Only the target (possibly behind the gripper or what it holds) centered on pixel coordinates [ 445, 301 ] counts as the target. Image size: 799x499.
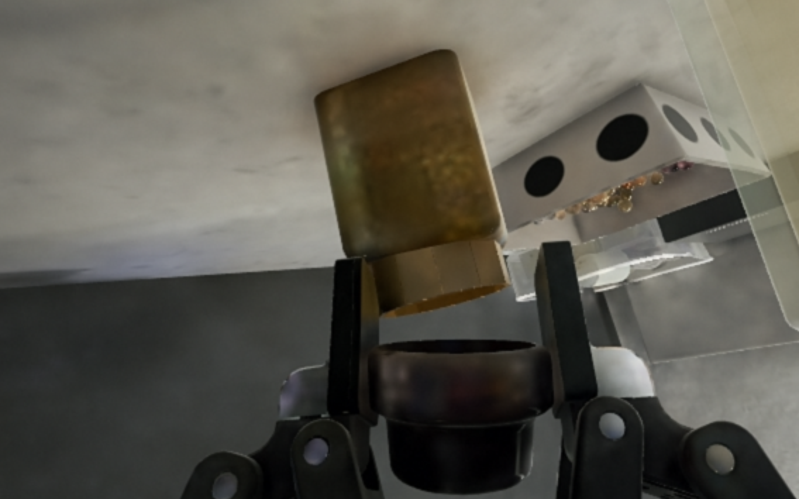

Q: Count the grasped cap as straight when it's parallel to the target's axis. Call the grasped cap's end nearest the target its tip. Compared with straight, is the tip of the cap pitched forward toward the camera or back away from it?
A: The tip is pitched forward toward the camera.
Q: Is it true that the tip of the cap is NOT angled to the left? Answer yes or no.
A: yes
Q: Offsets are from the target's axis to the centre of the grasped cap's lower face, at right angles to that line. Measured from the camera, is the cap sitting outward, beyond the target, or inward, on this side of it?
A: Inward
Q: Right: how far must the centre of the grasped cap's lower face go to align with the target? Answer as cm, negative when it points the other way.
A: -0.04
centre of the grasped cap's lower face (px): (457, 344)
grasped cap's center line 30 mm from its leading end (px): (459, 467)
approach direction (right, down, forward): [-0.24, -0.95, 0.18]
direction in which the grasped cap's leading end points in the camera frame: [-0.01, -1.00, 0.08]
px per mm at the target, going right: 3.5
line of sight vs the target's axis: 84°
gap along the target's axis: 1.28 cm
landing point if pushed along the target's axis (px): (445, 295)
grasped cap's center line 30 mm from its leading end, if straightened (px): (488, 467)
